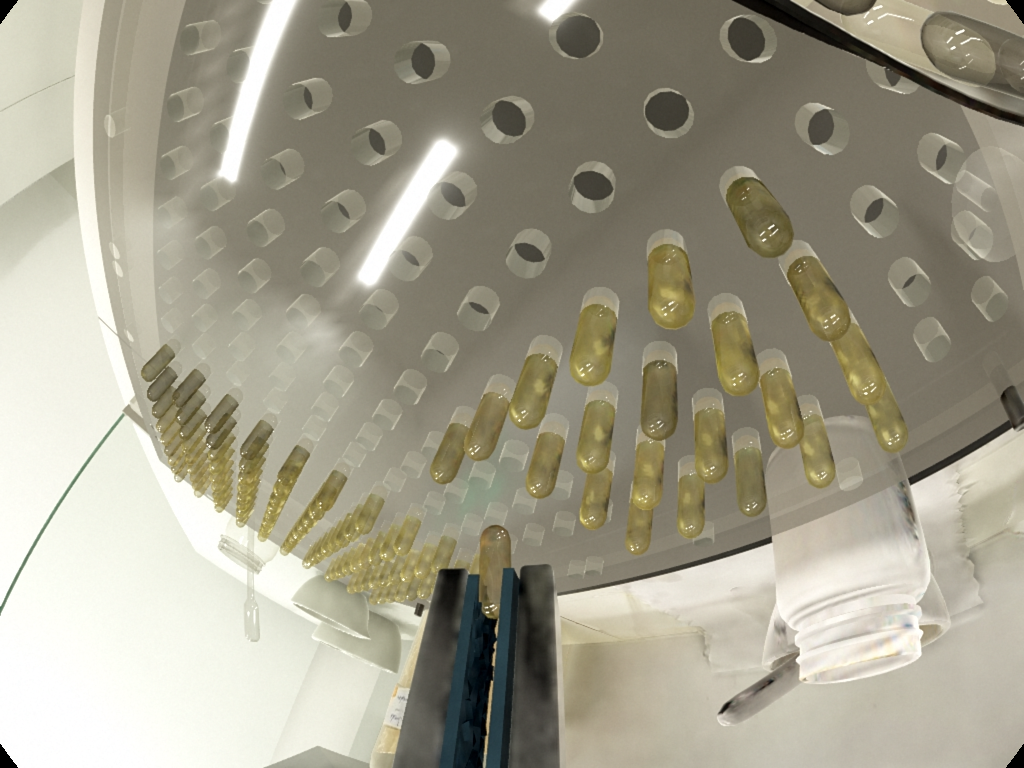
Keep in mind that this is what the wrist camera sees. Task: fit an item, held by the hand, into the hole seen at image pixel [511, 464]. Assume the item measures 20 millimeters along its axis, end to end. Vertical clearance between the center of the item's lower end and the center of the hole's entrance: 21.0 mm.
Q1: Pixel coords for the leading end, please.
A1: (495, 526)

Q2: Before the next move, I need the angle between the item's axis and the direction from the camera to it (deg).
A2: 64°

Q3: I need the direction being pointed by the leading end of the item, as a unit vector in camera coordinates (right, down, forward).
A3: [-0.02, -0.71, 0.71]

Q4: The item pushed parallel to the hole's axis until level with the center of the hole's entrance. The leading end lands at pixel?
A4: (520, 446)

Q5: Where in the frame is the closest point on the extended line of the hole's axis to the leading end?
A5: (487, 539)

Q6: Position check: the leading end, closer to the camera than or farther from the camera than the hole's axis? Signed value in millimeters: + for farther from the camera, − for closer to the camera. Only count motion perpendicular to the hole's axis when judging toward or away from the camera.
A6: -8.4

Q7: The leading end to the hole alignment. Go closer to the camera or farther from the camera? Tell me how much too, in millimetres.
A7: farther, 8.4 mm

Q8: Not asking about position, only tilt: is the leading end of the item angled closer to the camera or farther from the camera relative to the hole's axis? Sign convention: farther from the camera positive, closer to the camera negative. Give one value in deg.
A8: 3

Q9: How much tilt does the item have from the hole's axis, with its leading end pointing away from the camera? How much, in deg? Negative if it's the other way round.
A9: 3

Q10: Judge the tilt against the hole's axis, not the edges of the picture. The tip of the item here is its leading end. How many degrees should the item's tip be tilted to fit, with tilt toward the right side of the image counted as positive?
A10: 15°

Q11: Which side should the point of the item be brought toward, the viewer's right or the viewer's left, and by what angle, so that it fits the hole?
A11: The viewer's right, 15°
